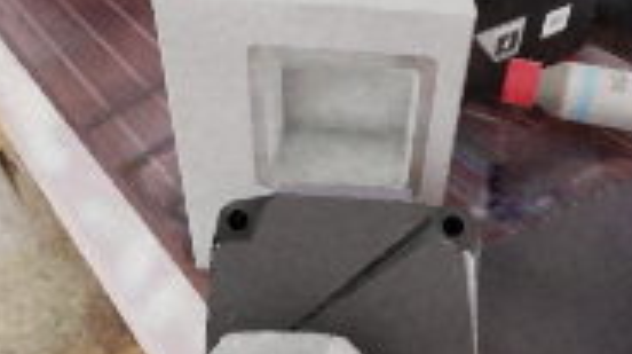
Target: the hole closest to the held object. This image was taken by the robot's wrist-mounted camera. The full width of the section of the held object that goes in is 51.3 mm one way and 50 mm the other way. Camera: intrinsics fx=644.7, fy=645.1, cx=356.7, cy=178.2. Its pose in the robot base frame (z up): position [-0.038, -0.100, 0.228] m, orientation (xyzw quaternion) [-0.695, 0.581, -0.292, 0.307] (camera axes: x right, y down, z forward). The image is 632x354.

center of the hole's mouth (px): (339, 127)

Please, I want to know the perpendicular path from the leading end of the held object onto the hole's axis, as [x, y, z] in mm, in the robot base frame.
[-0.2, 2.3, 36.1]
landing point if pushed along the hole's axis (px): (342, 199)

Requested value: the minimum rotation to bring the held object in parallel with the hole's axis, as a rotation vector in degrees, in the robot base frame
[0, 5, -4]

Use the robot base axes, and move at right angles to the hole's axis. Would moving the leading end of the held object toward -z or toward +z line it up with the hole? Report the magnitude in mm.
+z, 36.1 mm

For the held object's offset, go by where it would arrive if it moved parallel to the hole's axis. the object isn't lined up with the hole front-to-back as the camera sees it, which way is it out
back, away from the camera

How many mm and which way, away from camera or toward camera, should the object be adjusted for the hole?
35.9 mm toward the camera.
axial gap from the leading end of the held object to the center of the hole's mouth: 15.0 mm

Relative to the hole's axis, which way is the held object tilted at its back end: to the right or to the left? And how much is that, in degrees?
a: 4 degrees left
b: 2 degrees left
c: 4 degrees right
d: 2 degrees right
c

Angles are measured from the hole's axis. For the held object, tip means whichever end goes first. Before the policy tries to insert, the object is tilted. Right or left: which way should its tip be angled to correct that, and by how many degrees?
Right, 4 degrees

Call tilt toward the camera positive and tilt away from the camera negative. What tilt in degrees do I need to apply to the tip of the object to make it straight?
-5°

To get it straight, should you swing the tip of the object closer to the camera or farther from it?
farther

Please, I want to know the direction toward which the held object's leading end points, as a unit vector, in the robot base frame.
[0.98, 0.16, 0.09]
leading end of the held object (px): (339, 225)
